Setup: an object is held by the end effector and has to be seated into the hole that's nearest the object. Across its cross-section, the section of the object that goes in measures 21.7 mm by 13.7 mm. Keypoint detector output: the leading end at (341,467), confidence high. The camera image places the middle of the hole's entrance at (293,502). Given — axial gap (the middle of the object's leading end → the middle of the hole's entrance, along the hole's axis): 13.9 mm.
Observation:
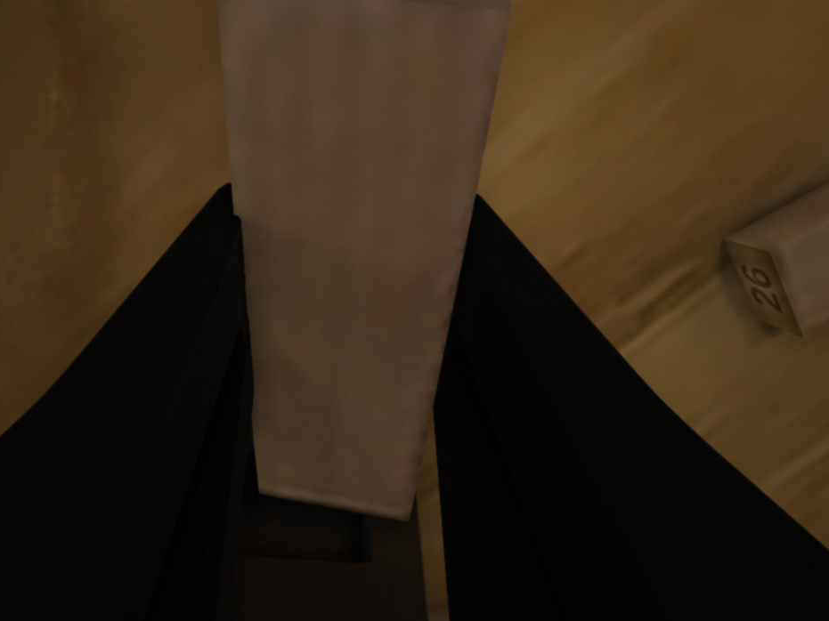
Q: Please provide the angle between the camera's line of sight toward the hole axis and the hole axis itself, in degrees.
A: 31.0°
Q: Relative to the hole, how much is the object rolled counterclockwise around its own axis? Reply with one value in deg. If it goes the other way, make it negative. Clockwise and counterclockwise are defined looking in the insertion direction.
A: -9.6
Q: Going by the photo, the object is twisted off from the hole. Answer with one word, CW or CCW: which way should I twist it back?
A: CCW
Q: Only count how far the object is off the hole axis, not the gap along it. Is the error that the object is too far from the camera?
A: No
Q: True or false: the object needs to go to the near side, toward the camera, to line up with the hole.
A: False
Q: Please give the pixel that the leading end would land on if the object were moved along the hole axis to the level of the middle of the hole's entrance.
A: (330,517)
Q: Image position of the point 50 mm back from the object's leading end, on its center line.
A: (361,160)
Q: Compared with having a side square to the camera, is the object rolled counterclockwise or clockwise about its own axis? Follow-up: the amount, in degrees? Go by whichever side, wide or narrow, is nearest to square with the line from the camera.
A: clockwise, 7.4°
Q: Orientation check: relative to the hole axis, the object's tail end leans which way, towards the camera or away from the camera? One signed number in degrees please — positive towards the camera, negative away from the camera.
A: 0.6
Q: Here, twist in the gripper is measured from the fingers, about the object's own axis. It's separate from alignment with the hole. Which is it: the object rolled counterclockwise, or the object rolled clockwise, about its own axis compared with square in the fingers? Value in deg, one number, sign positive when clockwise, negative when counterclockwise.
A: 10.8
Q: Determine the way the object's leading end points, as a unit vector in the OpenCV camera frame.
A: [-0.05, 0.79, 0.61]
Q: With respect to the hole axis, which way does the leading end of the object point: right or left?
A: right
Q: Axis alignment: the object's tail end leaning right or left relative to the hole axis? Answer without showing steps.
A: left
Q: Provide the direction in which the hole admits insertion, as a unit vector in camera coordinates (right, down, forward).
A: [-0.14, 0.79, 0.60]
